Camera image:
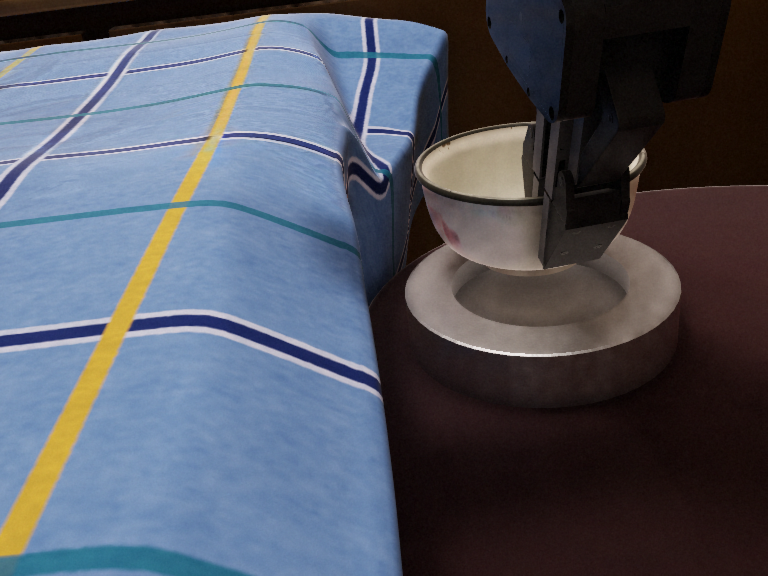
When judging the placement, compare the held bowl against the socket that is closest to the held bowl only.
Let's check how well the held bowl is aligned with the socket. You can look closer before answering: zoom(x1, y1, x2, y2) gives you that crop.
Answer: zoom(350, 100, 670, 420)
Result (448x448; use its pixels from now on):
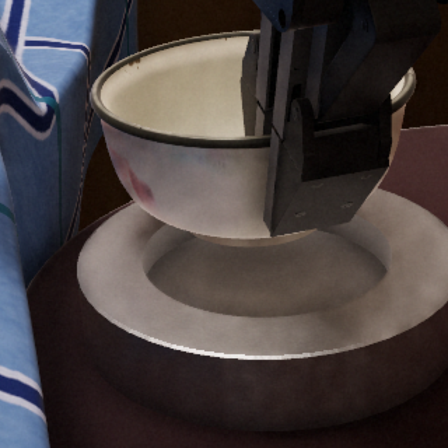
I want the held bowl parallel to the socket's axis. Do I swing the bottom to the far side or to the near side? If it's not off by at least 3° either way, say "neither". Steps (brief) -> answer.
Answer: If it were straight, the held bowl would be seen about 63° from end-on
It's seen about 64° from end-on
Its top leans 64 - 63 = 1° to the far side, so its bottom points to the near side
Answer: neither
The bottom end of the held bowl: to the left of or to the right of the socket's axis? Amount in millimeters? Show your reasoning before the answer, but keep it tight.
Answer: Bottom at (252, 213), socket at (264, 252)
Gap along the axis ≈ 1.3 mm
Pushed straight in, it lands at (252, 217)
Its miss has a component of 10.8 px left
Scale that way ≈ 2.93 px/mm
Offset = 10.8 / 2.93 = 3.7 mm
Answer: left, 3.7 mm
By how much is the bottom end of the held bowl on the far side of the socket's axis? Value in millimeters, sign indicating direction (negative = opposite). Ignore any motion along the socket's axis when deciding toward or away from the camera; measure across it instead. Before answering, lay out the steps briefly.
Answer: Bottom at (252, 213), socket at (264, 252)
Gap along the axis ≈ 1.3 mm
Pushed straight in, it lands at (252, 217)
Its miss has a component of 35.9 px to the far side
Scale that way ≈ 1.35 px/mm
Offset = 35.9 / 1.35 = 26.6 mm
Answer: 26.6
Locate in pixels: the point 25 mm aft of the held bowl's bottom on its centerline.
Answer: (250, 149)
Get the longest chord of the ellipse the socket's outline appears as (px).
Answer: 249 px
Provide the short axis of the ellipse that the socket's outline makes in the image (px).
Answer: 119 px
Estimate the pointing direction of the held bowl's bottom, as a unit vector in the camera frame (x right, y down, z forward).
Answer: [0.11, 0.88, 0.46]
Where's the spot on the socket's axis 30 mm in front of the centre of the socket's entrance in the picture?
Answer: (262, 171)
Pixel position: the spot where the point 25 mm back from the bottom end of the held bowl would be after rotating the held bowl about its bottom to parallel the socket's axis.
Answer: (250, 149)
